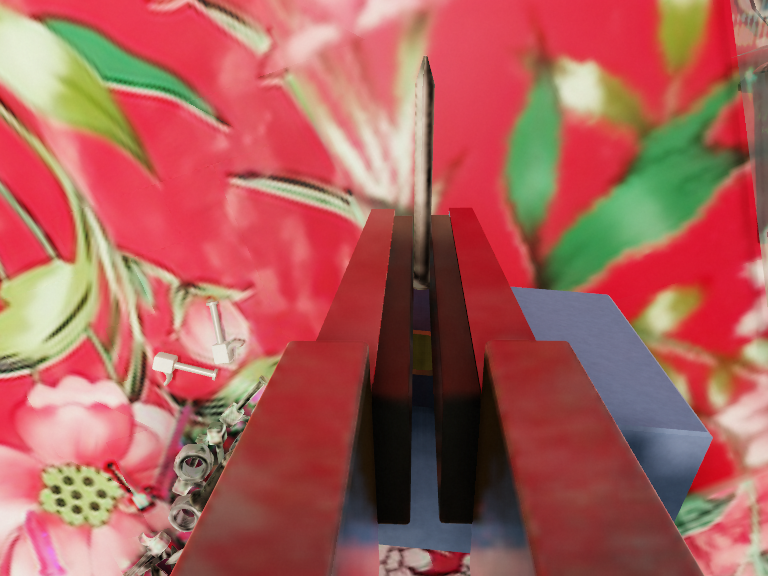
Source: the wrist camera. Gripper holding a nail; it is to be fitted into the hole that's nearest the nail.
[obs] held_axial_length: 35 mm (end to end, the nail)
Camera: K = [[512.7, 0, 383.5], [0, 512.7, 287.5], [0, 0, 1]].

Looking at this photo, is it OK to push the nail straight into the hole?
No. Tilt the nail's back end 4 deg right and 7 deg farther from the camera, pivoting on its leading end. Shift the nail 8 mm closer to the camera. Then push it straight in.
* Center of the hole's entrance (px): (419, 351)
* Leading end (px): (421, 283)
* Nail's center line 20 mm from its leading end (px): (423, 166)
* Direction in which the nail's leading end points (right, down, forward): [0.02, 0.84, 0.54]
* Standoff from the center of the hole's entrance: 8 mm
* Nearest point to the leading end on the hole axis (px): (424, 307)
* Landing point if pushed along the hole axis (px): (417, 324)
